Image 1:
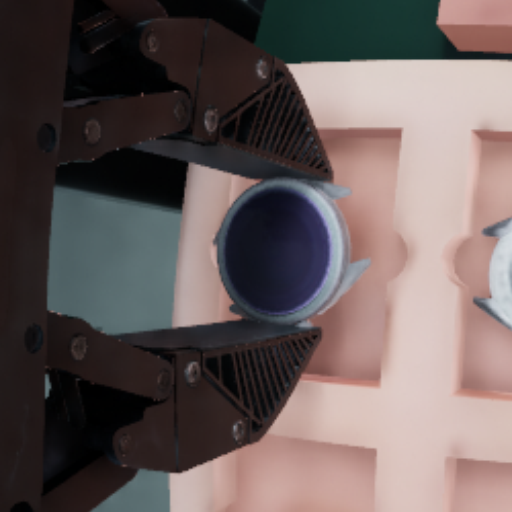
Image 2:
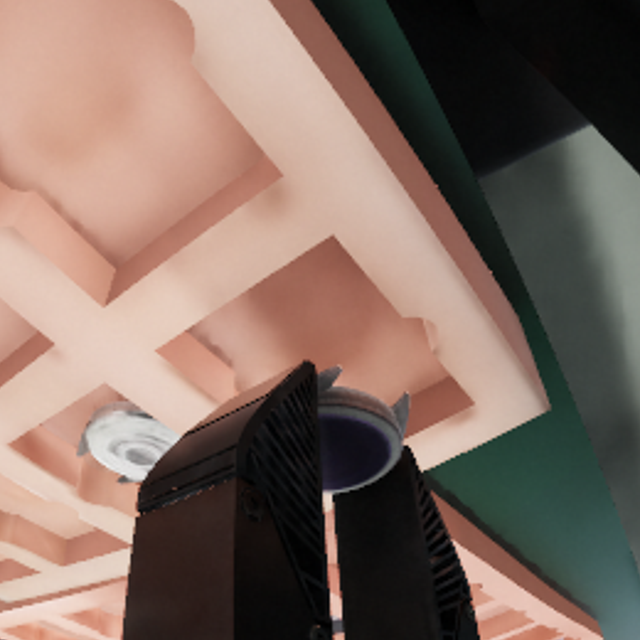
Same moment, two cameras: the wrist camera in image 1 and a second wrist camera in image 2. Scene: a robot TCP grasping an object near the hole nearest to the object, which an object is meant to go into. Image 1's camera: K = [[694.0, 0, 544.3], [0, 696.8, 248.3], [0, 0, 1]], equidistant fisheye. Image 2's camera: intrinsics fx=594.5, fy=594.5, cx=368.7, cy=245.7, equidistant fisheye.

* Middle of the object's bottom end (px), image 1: [291, 252]
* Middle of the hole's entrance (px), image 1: [302, 253]
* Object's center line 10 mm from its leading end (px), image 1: [275, 250]
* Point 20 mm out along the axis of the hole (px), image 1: [273, 250]
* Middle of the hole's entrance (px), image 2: [326, 381]
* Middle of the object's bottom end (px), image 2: [320, 426]
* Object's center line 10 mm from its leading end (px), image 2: [322, 457]
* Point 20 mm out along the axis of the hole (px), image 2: [331, 439]
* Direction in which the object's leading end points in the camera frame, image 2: [-0.11, -0.58, 0.81]
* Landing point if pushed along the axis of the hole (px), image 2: [317, 386]
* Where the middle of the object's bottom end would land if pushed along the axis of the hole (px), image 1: [311, 254]
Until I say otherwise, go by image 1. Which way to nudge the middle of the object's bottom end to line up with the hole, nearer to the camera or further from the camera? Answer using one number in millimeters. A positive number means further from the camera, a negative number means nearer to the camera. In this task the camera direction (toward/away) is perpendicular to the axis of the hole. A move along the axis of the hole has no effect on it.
3.1
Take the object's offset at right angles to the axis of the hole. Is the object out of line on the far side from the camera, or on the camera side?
On the camera side, 3.1 mm.
